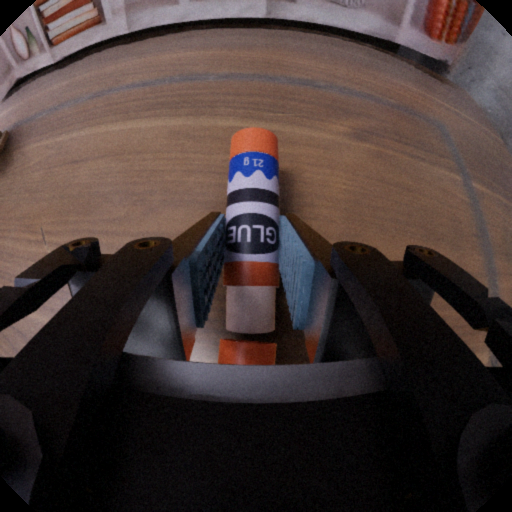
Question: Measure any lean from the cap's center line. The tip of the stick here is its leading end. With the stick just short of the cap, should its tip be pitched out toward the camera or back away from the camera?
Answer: Out toward the camera
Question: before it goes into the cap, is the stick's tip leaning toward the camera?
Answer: no
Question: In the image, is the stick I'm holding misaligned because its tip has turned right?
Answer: Yes
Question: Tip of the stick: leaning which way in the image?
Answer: Right
